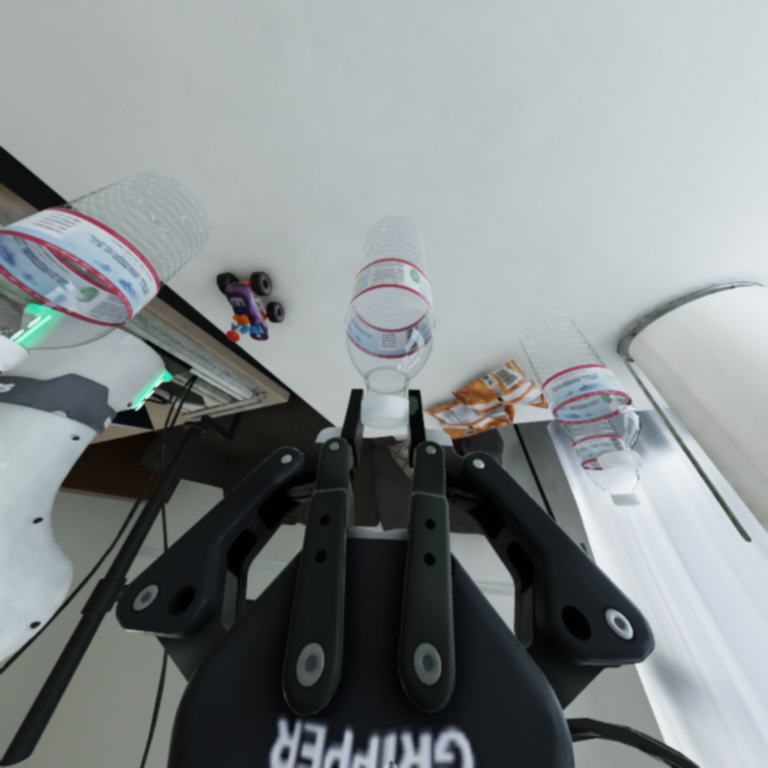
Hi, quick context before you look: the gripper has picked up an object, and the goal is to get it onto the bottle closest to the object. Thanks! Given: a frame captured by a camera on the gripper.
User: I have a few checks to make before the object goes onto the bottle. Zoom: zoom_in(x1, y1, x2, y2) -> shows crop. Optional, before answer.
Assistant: zoom_in(350, 340, 450, 440)
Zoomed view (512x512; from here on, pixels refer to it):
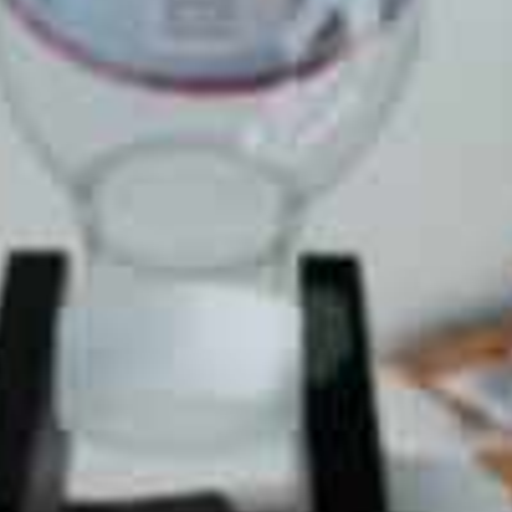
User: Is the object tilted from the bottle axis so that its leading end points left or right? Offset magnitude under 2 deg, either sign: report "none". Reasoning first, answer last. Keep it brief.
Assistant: Leading end at (182, 326)
10 mm back along its center line: (179, 414)
If it were straight, that would be at (178, 407)
The difference has a component of 1.3 px right
At about 9.38 px/mm, that's 1.3 / 9.38 = 0.1 mm
Its tail end leans asin(0.1 / 10) = 1° that way, so its leading end points left
Answer: none
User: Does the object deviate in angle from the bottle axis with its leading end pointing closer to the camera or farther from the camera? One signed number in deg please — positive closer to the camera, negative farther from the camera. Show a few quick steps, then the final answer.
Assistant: If it were straight, the object would be seen about 59° from end-on
It's seen about 71° from end-on
Its tail end leans 71 - 59 = 12° farther from the camera, so its leading end points closer to the camera
Answer: +12
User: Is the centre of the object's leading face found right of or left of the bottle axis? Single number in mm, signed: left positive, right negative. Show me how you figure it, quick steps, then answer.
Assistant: Leading end at (182, 326), bottle at (184, 290)
Gap along the axis ≈ 3.3 mm
Pushed straight on, it lands at (184, 301)
Its miss has a component of 0.8 px right
Scale that way ≈ 8.95 px/mm
Offset = 0.8 / 8.95 = 0.1 mm
Answer: -0.1
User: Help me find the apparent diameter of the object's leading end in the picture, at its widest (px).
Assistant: 256
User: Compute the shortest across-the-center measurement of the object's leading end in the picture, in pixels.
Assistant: 86
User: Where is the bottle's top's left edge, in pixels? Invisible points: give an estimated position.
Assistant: (82, 284)
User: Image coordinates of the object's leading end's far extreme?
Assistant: (180, 364)
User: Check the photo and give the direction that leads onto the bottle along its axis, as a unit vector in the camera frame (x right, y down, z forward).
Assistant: [0.05, -0.81, 0.58]
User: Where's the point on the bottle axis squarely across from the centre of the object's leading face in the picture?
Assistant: (182, 315)
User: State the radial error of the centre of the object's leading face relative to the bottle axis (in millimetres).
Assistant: 2.3
